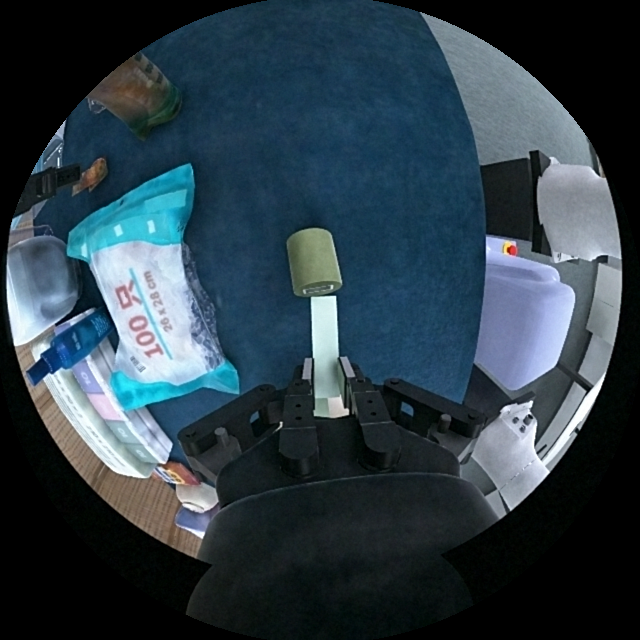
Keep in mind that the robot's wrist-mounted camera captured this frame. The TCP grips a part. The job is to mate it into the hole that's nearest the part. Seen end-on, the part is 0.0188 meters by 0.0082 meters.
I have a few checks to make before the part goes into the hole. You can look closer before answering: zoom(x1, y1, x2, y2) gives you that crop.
zoom(240, 260, 390, 410)
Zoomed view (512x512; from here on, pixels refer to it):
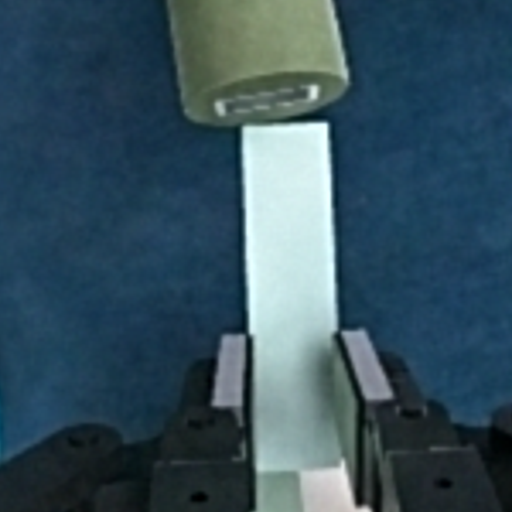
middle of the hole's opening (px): (267, 100)
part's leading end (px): (284, 129)
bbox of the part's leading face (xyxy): [242, 123, 327, 134]
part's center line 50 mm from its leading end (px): (293, 351)
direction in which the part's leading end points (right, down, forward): [-0.04, -0.99, 0.14]
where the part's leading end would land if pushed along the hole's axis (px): (277, 93)
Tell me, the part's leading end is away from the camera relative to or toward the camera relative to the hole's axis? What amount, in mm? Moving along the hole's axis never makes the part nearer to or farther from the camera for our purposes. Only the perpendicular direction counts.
Unclear from this view: probably between 11.0 mm toward and 1.0 mm away. I'd look again from closer, or from another side.
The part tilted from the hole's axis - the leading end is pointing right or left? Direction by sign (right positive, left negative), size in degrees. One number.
8
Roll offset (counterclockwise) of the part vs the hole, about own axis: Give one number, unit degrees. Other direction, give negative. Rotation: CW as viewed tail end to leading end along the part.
-2
